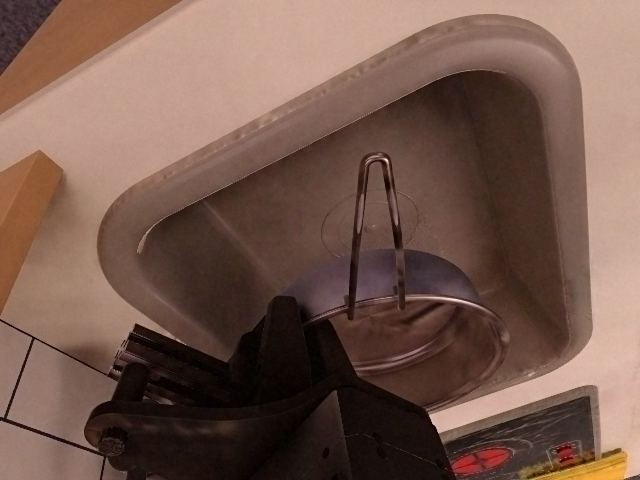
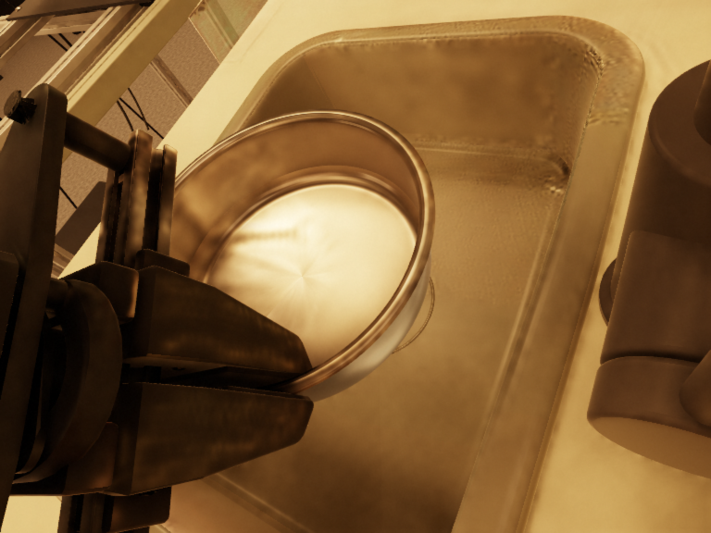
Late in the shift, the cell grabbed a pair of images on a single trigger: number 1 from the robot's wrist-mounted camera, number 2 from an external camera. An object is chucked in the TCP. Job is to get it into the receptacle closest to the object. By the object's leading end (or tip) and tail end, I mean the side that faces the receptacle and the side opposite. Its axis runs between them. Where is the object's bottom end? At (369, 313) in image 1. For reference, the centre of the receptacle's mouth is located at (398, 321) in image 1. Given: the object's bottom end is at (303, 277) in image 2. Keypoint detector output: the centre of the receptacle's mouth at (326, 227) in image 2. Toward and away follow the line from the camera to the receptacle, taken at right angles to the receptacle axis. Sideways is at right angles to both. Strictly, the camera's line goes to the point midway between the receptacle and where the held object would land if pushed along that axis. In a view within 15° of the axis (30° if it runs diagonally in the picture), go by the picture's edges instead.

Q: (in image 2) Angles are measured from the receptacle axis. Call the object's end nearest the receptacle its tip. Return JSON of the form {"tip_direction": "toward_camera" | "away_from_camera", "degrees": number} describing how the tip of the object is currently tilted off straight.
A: {"tip_direction": "away_from_camera", "degrees": 1.9}
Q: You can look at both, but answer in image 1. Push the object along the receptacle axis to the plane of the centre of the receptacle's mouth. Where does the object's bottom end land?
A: (365, 300)
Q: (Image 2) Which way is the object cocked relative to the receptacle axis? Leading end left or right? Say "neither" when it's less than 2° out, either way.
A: neither
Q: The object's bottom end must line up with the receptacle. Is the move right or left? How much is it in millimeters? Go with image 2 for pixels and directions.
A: right, 17.7 mm
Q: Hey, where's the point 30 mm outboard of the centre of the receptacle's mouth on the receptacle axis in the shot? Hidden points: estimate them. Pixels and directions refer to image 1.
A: (416, 377)
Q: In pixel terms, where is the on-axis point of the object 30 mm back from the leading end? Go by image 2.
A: (261, 228)
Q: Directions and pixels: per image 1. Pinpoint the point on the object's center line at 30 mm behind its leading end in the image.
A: (384, 377)
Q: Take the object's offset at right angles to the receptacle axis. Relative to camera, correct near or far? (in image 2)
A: Far
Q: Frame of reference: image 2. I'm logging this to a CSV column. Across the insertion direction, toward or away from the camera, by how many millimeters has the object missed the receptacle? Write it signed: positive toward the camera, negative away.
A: 19.1
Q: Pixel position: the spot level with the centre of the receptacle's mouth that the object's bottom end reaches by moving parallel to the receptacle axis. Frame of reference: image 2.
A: (312, 287)
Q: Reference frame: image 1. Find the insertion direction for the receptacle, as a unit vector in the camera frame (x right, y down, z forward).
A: [-0.15, -0.70, 0.70]
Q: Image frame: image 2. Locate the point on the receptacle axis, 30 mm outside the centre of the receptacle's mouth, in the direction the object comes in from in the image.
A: (291, 174)
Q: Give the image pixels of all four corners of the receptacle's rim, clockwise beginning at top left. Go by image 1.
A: (87, 254), (540, 23), (576, 359), (341, 439)
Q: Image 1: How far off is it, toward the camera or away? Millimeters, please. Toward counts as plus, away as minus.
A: +23.3 mm
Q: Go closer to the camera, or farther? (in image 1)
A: Farther.
